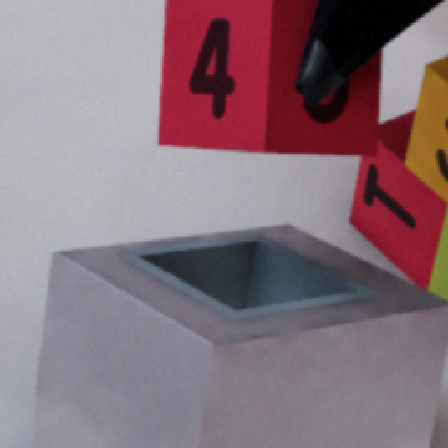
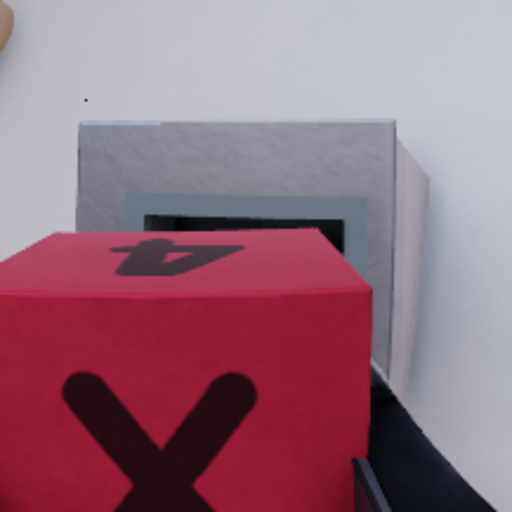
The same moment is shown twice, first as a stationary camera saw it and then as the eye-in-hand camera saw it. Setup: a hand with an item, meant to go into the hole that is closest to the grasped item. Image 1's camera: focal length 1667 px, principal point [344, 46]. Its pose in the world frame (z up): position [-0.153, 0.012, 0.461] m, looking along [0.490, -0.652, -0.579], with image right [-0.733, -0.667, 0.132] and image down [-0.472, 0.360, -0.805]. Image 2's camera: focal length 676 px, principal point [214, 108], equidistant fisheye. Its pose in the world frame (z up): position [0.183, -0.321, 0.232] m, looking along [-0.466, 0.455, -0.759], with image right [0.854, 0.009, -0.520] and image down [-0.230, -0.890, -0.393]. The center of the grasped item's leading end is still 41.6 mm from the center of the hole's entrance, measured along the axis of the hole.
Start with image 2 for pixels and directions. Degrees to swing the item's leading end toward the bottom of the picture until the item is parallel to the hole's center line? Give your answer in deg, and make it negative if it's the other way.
5
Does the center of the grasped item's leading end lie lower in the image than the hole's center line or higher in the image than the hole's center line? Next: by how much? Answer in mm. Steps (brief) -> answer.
Leading end at [187, 358], hole at [238, 318]
Gap along the axis ≈ 41.6 mm
Pushed straight in, it lands at [236, 320]
Its miss has a component of 1.3 px toward the bottom of the picture
Scale that way ≈ 3.87 px/mm
Offset = 1.3 / 3.87 = 0.3 mm
So: Lower, 0.3 mm
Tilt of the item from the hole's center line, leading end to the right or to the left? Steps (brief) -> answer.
Leading end at [187, 358]
50 mm back along its center line: [163, 485]
If it were straight, that would be at [71, 445]
The difference has a component of 87.0 px to the right
At about 7.61 px/mm, that's 87.0 / 7.61 = 11.4 mm
Its back end leans asin(11.4 / 50) = 13° that way, so its leading end points to the left
So: Left
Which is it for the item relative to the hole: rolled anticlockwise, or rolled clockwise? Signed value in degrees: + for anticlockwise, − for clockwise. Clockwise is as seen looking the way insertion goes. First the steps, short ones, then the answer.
Across its leading end, its midline runs from [60, 356] to [318, 354]
Matched to the hole, that would run from [60, 352] to [318, 358]
So it's rolled about 2° anticlockwise
So: 2
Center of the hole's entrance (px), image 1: [247, 273]
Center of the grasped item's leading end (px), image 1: [267, 150]
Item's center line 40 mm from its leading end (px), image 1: [274, 26]
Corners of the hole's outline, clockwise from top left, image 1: [137, 256], [257, 240], [357, 290], [235, 310]
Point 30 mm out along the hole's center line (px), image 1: [260, 184]
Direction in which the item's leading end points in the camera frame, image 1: [-0.05, 1.00, -0.04]
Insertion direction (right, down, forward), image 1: [-0.15, 0.97, 0.18]
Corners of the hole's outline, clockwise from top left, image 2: [144, 214], [344, 219], [336, 421], [141, 403]
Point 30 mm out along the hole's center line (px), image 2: [207, 344]
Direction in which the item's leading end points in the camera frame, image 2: [0.02, 0.04, 1.00]
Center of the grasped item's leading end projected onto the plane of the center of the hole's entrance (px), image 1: [249, 274]
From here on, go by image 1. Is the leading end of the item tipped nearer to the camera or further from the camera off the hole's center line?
Nearer
